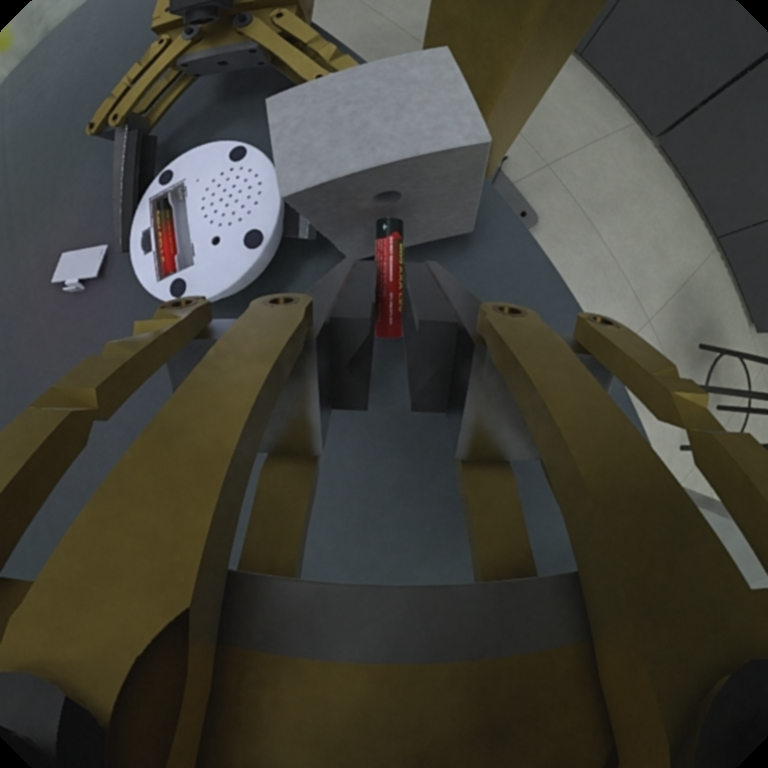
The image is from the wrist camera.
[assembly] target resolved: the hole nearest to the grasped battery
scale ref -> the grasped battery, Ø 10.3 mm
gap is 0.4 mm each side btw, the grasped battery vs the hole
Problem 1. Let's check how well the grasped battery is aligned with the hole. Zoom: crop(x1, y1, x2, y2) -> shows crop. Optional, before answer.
crop(300, 160, 470, 330)
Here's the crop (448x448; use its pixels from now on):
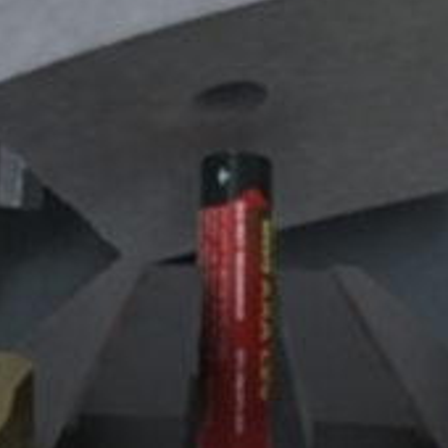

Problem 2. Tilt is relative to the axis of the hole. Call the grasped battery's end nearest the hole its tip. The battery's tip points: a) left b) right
b

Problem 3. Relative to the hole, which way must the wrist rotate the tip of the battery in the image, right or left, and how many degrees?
Left, 14 degrees

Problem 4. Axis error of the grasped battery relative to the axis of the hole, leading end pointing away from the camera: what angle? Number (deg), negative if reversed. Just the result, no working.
-9

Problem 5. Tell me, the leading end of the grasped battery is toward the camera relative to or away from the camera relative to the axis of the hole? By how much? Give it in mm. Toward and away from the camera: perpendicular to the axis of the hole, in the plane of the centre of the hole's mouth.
away, 8.1 mm

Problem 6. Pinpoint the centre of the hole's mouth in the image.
(226, 101)

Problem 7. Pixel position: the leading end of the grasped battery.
(236, 152)

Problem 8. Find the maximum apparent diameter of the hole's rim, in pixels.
85 px

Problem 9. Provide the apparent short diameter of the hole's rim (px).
36 px

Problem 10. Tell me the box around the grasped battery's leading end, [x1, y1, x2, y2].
[199, 144, 272, 160]

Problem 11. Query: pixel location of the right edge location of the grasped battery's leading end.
(273, 152)

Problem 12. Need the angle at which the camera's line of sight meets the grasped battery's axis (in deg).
77°

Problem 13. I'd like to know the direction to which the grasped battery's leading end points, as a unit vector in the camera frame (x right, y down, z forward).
[0.01, -0.97, -0.23]

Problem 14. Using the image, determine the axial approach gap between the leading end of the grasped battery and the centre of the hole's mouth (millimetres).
4.3 mm

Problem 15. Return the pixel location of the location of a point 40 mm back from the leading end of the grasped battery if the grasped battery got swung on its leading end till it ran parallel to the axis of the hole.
(304, 426)

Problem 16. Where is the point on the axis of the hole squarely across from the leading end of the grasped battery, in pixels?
(234, 129)
